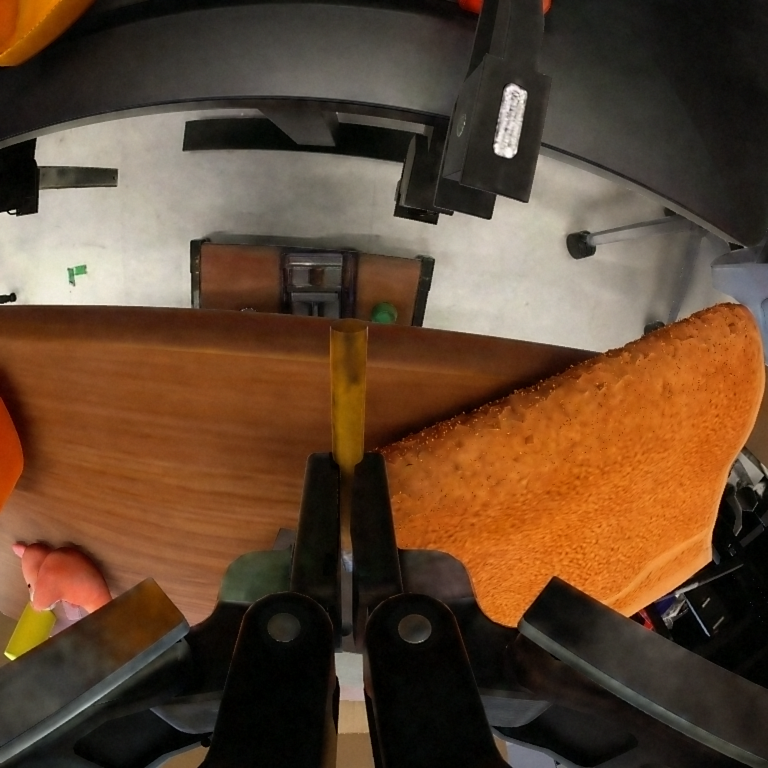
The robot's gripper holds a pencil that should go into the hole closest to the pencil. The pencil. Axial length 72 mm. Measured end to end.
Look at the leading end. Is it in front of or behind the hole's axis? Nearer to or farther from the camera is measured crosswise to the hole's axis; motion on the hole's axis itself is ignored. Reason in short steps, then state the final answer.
Leading end at (349,566), hole at (342,628)
Gap along the axis ≈ 33.2 mm
Pushed straight in, it lands at (343,619)
Its miss has a component of 8.5 px away from the viewer
Scale that way ≈ 2.44 px/mm
Offset = 8.5 / 2.44 = 3.5 mm
=> behind

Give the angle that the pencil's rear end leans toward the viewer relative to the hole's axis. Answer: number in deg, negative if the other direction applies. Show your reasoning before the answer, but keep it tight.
If it were straight, the pencil would be seen about 36° from end-on
It's seen about 32° from end-on
Its rear end leans 36 - 32 = 4° toward the viewer, so its leading end points away from the viewer
=> 4

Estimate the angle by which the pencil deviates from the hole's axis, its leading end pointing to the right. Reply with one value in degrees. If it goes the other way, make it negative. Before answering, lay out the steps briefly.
Leading end at (349,566)
50 mm back along its center line: (347,428)
If it were straight, that would be at (366,420)
The difference has a component of 17.7 px to the left
At about 5.04 px/mm, that's 17.7 / 5.04 = 3.5 mm
Its rear end leans asin(3.5 / 50) = 4° that way, so its leading end points to the right
=> 4

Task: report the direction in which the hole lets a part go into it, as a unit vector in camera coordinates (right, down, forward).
[-0.13, 0.89, 0.45]
